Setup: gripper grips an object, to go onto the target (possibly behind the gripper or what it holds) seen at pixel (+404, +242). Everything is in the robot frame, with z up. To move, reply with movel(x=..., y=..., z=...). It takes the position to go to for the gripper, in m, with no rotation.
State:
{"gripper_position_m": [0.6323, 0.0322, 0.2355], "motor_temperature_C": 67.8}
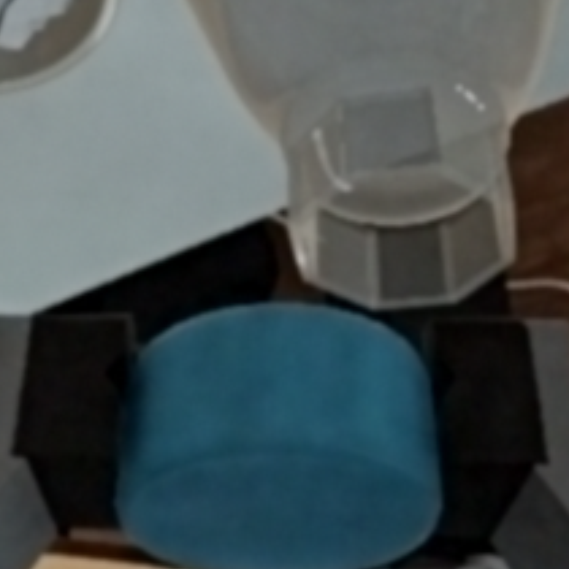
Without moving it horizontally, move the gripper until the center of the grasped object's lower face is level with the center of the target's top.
movel(x=0.6323, y=0.0322, z=0.2191)
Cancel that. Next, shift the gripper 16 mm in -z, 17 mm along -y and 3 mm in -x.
movel(x=0.6293, y=0.0152, z=0.2195)
